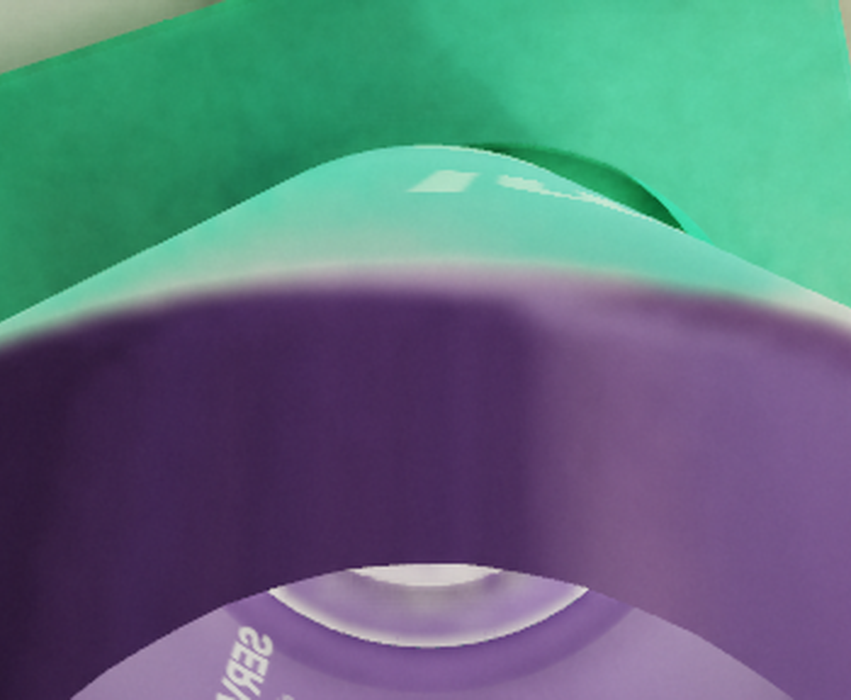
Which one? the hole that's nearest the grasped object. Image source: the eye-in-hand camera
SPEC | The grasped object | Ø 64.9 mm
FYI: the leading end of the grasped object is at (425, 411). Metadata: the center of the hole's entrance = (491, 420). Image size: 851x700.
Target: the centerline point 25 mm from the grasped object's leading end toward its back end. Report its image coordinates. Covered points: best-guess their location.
(425, 477)
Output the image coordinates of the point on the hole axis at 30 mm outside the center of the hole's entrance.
(512, 518)
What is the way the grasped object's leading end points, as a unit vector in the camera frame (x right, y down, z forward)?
[0.03, -0.21, 0.98]
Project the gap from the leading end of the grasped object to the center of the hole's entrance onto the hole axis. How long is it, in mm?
2.5 mm
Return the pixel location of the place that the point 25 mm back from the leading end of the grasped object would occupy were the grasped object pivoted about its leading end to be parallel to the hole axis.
(428, 489)
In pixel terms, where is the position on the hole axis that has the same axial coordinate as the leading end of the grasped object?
(492, 426)
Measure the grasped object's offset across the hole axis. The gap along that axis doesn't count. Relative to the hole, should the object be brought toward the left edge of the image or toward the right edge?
It should be brought toward the right edge.
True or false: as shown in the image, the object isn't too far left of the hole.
False
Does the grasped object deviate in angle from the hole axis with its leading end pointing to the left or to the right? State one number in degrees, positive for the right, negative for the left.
0
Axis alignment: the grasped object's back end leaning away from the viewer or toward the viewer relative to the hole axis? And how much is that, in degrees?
3° toward
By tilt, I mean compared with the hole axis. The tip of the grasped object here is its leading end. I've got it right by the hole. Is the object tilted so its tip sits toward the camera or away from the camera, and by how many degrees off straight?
Tip away from the camera, 3°
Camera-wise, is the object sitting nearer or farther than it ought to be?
nearer
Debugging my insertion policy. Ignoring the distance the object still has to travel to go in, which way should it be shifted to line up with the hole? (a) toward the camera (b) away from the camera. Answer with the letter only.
b
